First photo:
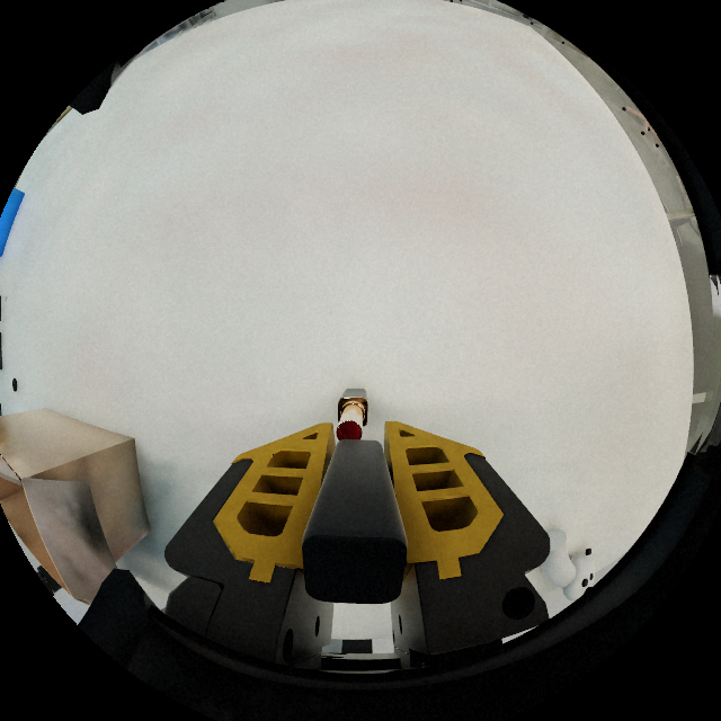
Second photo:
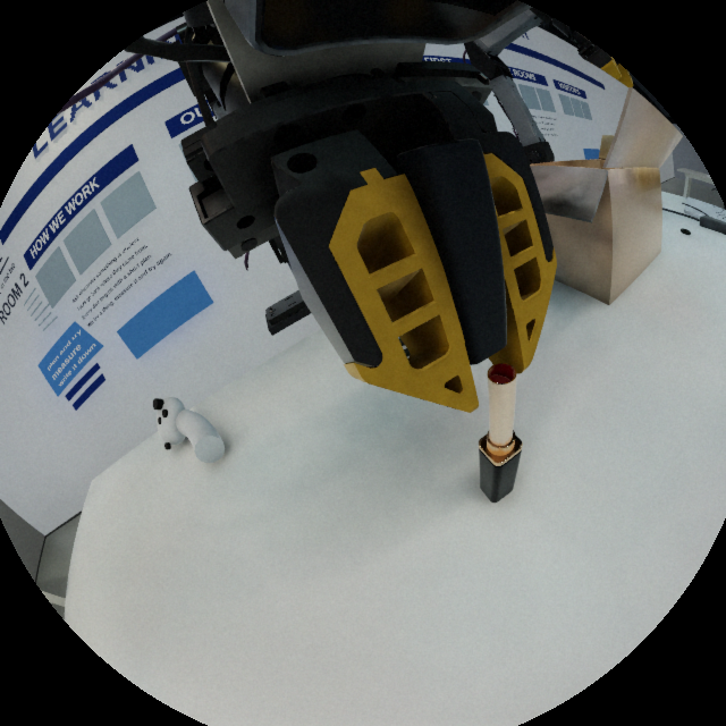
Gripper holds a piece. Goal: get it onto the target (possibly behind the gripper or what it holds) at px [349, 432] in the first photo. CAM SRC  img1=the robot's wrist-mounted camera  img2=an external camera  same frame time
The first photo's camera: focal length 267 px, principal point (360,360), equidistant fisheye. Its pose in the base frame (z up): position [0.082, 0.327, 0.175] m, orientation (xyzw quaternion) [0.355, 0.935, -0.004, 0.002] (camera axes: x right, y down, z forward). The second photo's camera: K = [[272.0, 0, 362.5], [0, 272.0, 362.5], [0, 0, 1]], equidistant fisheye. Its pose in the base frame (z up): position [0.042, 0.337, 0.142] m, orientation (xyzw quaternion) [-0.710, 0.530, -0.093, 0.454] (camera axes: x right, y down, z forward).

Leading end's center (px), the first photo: (358,461)
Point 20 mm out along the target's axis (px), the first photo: (345,451)
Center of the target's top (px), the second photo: (501,373)
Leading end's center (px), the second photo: (475,342)
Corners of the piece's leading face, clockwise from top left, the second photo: (440,342), (478,321), (511,342), (471,368)
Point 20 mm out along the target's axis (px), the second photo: (498,315)
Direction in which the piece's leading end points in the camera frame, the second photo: [0.33, 0.73, 0.60]
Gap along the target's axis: 9.7 mm
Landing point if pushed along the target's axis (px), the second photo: (478,367)
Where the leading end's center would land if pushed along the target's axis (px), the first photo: (359,451)

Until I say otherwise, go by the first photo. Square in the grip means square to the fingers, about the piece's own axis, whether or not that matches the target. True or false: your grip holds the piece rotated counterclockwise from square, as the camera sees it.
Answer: False

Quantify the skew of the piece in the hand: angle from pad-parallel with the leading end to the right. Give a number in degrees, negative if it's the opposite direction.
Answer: 0

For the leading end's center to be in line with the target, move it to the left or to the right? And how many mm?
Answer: 4.1 mm left

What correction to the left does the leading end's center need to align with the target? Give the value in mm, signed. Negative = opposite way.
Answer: 4.1

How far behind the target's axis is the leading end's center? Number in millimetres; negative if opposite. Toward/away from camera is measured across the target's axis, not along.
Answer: 6.7

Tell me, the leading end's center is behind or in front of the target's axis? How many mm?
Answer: 6.7 mm behind

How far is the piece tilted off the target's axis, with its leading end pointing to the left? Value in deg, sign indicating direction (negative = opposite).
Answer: 0

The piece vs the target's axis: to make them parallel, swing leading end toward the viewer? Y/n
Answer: Yes

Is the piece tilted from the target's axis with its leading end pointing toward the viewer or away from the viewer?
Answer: Away

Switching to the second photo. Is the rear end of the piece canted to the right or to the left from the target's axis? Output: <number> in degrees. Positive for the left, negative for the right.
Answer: -1
